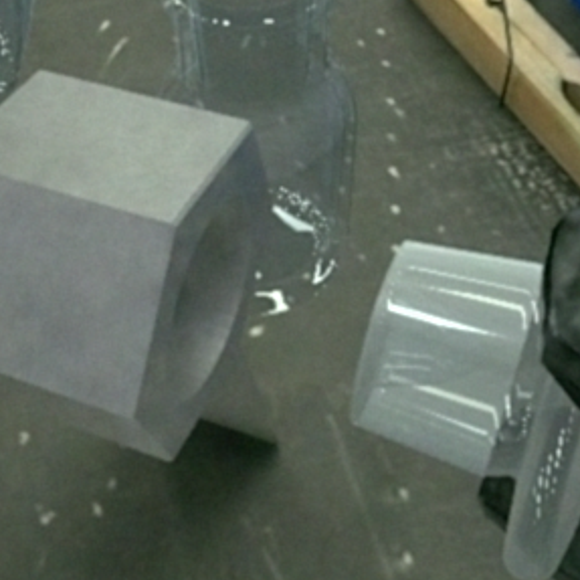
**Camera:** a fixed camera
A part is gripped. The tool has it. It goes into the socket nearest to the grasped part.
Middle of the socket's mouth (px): [211, 300]
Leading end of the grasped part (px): [380, 333]
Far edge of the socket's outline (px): [238, 307]
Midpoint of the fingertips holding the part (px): [522, 481]
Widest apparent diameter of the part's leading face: 193 px
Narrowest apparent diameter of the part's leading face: 26 px
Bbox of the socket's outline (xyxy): [165, 195, 251, 402]
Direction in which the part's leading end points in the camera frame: [-0.91, -0.28, 0.32]

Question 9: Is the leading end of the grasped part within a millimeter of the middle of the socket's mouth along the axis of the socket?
No
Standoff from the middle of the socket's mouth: 24.1 mm
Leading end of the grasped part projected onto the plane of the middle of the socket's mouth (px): [171, 270]

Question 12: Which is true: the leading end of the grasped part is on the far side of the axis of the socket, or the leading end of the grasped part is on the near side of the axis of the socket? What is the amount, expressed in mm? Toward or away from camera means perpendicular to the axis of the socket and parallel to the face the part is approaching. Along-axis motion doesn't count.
Near side, 18.7 mm

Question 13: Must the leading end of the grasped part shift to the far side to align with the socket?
Yes

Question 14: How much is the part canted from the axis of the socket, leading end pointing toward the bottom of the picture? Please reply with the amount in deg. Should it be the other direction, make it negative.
1

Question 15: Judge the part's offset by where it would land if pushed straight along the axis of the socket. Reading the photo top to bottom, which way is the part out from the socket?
Toward the top

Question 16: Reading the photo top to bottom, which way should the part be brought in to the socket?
Toward the bottom
